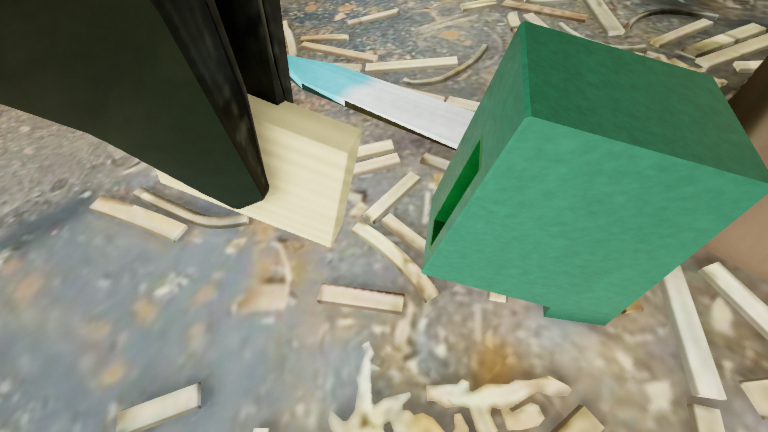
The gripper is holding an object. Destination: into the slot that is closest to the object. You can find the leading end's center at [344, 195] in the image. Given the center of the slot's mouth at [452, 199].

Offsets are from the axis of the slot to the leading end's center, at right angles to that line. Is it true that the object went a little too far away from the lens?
No

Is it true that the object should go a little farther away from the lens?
Yes

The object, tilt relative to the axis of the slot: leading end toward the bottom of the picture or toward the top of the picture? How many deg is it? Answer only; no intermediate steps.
6° down

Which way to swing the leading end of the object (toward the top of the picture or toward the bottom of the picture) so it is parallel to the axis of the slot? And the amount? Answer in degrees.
6° up

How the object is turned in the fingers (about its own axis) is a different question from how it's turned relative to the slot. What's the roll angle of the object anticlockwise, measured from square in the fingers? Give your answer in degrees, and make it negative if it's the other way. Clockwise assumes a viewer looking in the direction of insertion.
7

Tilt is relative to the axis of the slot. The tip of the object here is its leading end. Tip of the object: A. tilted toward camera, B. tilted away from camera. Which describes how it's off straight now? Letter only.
A

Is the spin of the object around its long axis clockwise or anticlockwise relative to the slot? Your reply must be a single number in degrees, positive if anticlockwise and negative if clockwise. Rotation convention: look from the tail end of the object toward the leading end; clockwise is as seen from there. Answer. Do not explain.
6
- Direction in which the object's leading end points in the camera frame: [0.93, 0.36, -0.01]
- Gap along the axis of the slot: 2.35 cm
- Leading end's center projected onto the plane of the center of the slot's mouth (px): [450, 224]
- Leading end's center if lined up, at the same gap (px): [352, 172]
